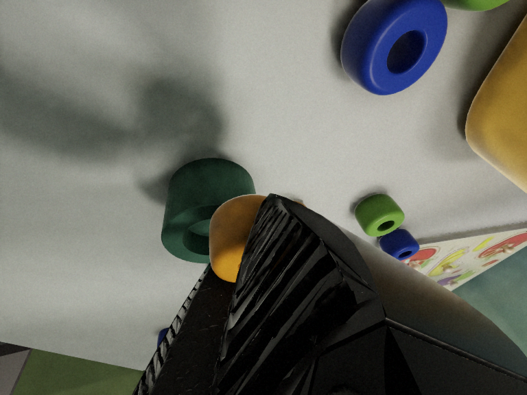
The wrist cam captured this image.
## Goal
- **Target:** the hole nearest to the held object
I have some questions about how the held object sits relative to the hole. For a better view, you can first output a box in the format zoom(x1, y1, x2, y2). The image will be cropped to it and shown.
zoom(160, 0, 430, 270)
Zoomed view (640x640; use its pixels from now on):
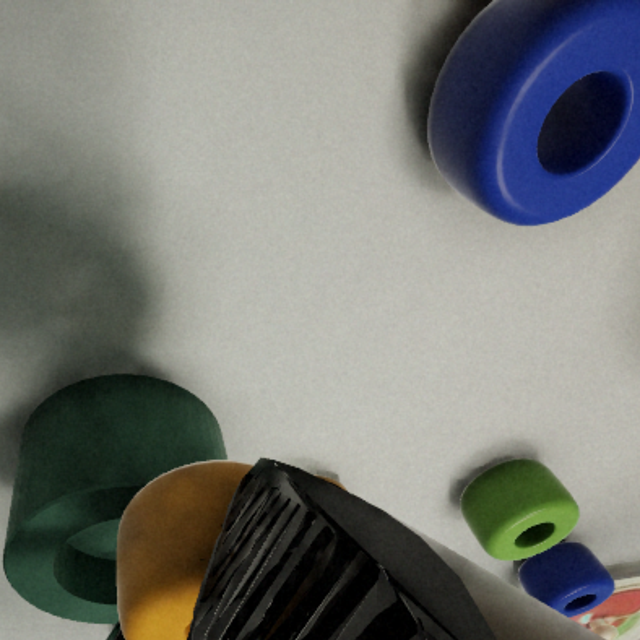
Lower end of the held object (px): (209, 515)
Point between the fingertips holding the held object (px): (224, 538)
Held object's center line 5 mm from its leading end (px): (213, 542)
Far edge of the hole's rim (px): (139, 603)
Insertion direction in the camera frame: [-0.19, -0.71, 0.68]
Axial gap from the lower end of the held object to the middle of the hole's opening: 8.8 mm

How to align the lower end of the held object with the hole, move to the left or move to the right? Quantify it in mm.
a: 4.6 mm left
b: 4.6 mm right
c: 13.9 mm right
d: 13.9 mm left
d

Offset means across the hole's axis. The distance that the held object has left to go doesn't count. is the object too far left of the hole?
no

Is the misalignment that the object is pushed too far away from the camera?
No
